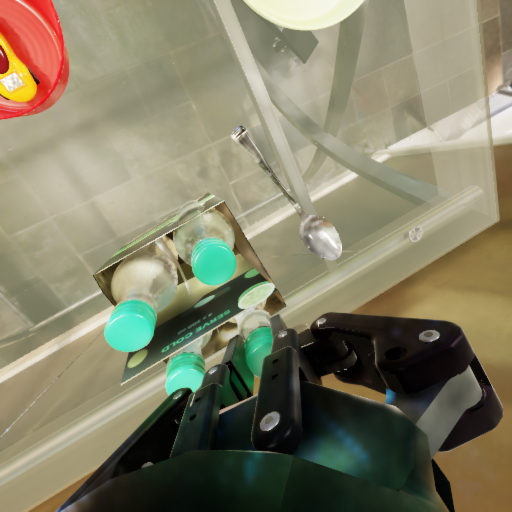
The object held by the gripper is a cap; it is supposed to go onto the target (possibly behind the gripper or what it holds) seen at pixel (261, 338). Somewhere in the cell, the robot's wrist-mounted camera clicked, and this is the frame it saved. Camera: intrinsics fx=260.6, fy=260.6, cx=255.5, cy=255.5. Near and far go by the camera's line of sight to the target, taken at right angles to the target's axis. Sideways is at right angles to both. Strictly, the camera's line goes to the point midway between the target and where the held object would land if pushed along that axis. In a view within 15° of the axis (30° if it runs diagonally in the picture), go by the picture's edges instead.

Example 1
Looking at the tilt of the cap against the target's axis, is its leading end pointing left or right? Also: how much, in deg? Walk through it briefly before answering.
Leading end at (264, 344)
10 mm back along its center line: (266, 354)
If it were straight, that would be at (268, 354)
The difference has a component of 2.7 px left
At about 1.68 px/mm, that's 2.7 / 1.68 = 1.6 mm
Its back end leans asin(1.6 / 10) = 9° that way, so its leading end points right
Final answer: right, 9°
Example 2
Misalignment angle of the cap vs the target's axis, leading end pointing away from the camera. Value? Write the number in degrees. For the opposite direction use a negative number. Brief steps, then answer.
Leading end at (264, 344)
10 mm back along its center line: (266, 354)
If it were straight, that would be at (268, 354)
The difference has a component of 1.0 px towards the camera
At about 1.33 px/mm, that's 1.0 / 1.33 = 0.8 mm
Its back end leans asin(0.8 / 10) = 5° that way, so its leading end points away from the camera
Final answer: 5
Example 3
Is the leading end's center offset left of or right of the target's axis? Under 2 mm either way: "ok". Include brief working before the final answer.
Leading end at (264, 344), target at (261, 338)
Gap along the axis ≈ 5.1 mm
Pushed straight on, it lands at (261, 339)
Its miss has a component of 0.4 px left
Scale that way ≈ 1.54 px/mm
Offset = 0.4 / 1.54 = 0.3 mm
Final answer: ok
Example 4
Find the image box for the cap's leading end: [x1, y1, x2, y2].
[244, 326, 283, 360]
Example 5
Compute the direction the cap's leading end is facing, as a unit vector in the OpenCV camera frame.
[-0.09, -0.28, 0.96]
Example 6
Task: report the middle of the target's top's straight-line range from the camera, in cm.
17.9 cm
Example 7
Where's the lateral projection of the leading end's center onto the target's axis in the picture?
(264, 343)
